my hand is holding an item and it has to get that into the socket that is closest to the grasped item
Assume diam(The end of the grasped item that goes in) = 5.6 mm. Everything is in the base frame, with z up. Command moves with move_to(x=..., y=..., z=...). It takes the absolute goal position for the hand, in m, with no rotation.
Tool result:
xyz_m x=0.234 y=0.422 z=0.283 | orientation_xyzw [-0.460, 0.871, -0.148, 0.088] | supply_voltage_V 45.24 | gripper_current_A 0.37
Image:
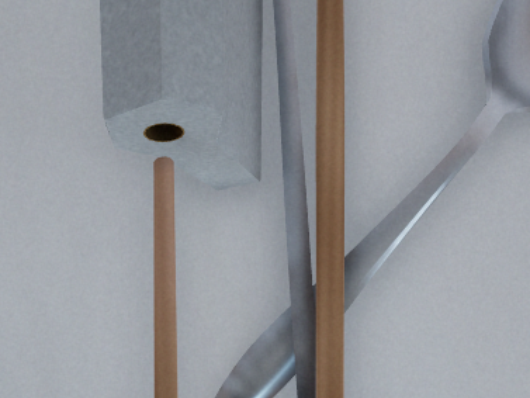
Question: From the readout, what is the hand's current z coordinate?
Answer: 0.283 m
